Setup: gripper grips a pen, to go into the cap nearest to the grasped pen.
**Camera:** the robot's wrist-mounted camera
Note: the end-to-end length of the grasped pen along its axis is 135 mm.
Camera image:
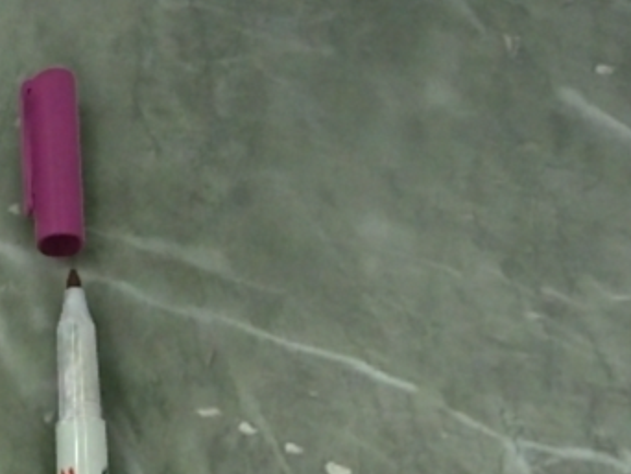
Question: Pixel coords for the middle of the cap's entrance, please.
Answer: (60,245)
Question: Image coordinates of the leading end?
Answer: (73,269)
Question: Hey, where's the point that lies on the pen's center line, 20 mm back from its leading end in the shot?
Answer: (77,355)
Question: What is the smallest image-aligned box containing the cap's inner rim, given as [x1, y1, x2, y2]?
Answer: [40, 234, 81, 256]
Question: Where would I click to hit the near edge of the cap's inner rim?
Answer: (59,234)
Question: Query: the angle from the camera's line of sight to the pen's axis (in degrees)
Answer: 58
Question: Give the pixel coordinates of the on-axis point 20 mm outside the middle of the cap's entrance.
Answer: (65,329)
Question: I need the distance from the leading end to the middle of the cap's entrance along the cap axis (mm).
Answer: 8.2
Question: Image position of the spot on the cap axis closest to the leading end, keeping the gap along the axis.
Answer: (62,279)
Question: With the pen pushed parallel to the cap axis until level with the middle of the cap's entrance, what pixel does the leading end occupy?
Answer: (71,234)
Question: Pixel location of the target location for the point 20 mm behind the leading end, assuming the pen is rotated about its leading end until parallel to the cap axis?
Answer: (78,357)
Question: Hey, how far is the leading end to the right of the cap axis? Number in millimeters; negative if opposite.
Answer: 2.5
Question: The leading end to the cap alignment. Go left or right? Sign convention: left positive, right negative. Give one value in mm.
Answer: 2.5
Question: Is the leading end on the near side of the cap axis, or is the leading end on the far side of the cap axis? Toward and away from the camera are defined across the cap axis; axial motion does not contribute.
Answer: near side
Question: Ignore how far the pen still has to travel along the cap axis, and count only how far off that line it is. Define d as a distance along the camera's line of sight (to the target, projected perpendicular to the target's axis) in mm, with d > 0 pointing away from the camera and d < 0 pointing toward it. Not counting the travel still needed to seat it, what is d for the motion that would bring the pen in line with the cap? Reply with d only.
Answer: 4.5
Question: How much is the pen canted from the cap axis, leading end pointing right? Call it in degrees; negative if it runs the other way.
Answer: 1
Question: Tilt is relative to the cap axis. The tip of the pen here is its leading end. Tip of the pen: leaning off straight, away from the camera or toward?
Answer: Away
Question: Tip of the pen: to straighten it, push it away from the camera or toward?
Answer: Toward
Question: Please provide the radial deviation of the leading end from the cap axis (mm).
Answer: 5.1
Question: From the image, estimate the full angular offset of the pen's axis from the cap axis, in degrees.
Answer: 4
